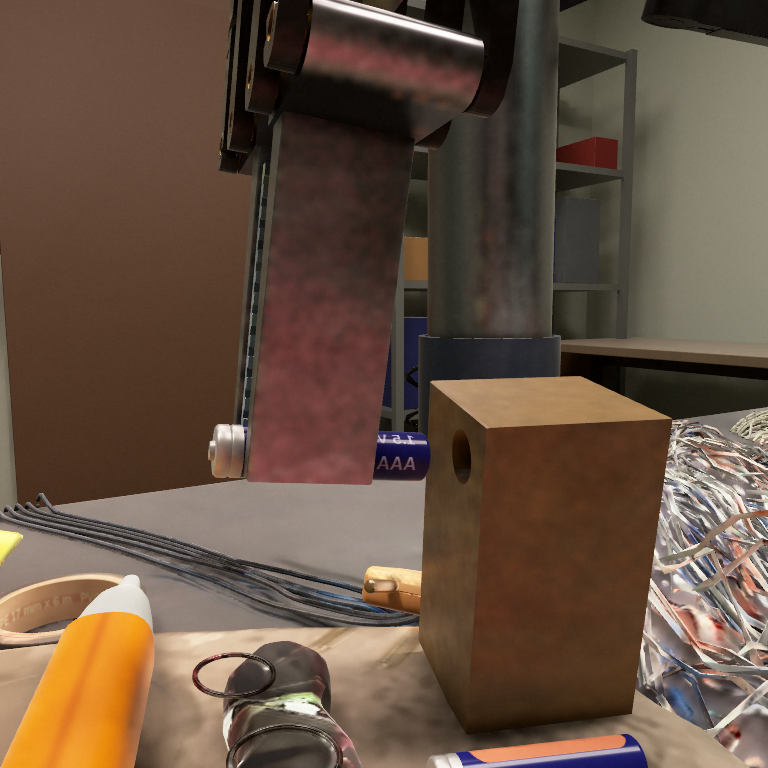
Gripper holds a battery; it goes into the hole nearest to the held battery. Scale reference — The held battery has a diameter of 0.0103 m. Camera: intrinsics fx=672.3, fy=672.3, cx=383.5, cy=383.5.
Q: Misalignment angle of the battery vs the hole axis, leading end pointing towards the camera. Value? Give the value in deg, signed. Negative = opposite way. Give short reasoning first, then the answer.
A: If it were straight, the battery would be seen about 74° from end-on
It's seen about 67° from end-on
Its back end leans 74 - 67 = 7° towards the camera, so its leading end points away from the camera
Answer: -7
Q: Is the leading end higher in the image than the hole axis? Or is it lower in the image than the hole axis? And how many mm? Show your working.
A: Leading end at (422, 456), hole at (461, 456)
Gap along the axis ≈ 11.0 mm
Pushed straight in, it lands at (470, 453)
Its miss has a component of 2.0 px up in the image
Scale that way ≈ 4.52 px/mm
Offset = 2.0 / 4.52 = 0.4 mm
Answer: higher, 0.4 mm
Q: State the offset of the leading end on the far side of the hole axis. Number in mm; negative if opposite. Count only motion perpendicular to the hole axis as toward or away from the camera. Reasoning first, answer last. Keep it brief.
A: Leading end at (422, 456), hole at (461, 456)
Gap along the axis ≈ 11.0 mm
Pushed straight in, it lands at (470, 453)
Its miss has a component of 9.8 px towards the camera
Scale that way ≈ 1.54 px/mm
Offset = 9.8 / 1.54 = 6.4 mm
Answer: -6.4
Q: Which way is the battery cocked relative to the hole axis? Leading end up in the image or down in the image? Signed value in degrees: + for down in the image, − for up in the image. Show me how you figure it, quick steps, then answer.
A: Leading end at (422, 456)
30 mm back along its center line: (283, 452)
If it were straight, that would be at (281, 465)
The difference has a component of 12.1 px up in the image
At about 4.99 px/mm, that's 12.1 / 4.99 = 2.4 mm
Its back end leans asin(2.4 / 30) = 5° that way, so its leading end points down in the image
Answer: 5
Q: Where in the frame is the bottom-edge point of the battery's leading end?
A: (422, 481)
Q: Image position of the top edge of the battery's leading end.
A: (422, 432)
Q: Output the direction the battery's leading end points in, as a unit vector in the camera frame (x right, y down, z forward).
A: [0.94, 0.06, 0.33]
